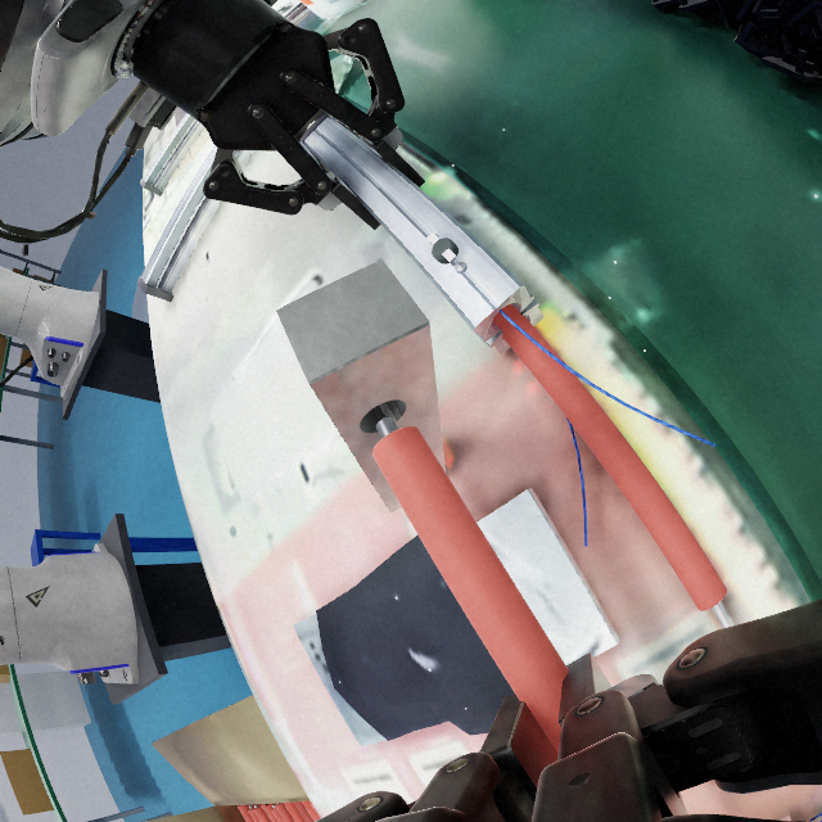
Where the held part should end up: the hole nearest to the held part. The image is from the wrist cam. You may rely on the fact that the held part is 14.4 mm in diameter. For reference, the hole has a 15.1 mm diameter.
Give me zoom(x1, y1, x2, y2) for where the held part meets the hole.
zoom(240, 320, 500, 580)
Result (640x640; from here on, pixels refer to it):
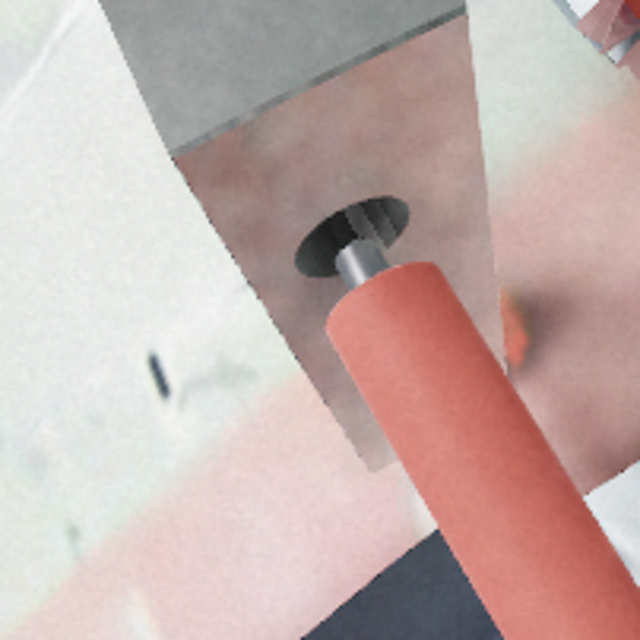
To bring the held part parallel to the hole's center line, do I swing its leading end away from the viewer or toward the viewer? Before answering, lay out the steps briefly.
If it were straight, the held part would be seen about 63° from end-on
It's seen about 68° from end-on
Its back end leans 68 - 63 = 5° away from the viewer, so its leading end points toward the viewer
So: away
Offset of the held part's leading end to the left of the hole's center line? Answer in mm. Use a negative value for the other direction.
+0.7
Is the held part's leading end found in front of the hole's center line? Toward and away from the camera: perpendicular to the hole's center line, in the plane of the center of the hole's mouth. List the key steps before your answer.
Leading end at (352, 248), hole at (353, 238)
Gap along the axis ≈ 3.4 mm
Pushed straight in, it lands at (339, 226)
Its miss has a component of 17.7 px toward the viewer
Scale that way ≈ 4.04 px/mm
Offset = 17.7 / 4.04 = 4.4 mm
So: yes
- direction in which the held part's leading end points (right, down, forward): [-0.49, -0.79, 0.37]
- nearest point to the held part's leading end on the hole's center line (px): (365, 260)
